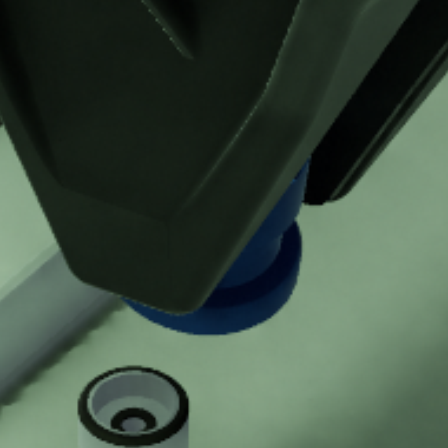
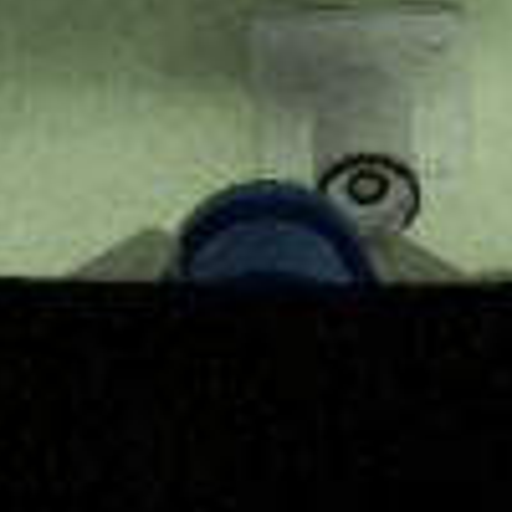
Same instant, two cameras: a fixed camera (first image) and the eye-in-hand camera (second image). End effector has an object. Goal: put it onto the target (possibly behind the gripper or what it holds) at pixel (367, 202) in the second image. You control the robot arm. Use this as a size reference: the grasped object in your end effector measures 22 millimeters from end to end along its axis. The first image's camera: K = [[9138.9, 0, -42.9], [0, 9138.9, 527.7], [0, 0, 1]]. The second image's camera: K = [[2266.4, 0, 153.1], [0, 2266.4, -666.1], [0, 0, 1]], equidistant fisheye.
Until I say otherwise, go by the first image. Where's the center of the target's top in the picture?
(133, 402)
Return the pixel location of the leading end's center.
(200, 263)
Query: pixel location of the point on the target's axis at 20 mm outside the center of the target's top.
(131, 208)
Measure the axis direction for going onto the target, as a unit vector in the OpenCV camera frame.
[0.02, 0.70, 0.71]
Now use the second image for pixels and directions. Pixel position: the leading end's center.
(267, 265)
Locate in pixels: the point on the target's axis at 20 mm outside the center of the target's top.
(376, 350)
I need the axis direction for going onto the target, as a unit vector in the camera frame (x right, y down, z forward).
[0.05, -0.18, 0.98]
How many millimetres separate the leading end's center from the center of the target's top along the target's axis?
8.8 mm
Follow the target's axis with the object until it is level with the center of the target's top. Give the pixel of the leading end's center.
(268, 204)
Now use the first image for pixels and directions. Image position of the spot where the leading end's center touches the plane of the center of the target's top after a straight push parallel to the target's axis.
(200, 348)
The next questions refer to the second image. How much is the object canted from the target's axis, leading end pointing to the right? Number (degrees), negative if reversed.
0
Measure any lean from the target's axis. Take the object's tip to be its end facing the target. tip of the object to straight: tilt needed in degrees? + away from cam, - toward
-8°
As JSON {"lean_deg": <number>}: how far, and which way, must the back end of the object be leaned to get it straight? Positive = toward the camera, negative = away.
{"lean_deg": -8}
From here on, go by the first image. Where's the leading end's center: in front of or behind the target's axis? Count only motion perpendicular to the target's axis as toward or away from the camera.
Behind
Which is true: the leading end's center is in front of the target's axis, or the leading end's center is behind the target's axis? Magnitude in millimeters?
5.8 mm behind
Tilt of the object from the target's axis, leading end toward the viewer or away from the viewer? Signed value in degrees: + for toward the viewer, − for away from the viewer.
-6
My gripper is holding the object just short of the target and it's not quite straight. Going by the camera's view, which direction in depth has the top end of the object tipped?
Toward the camera
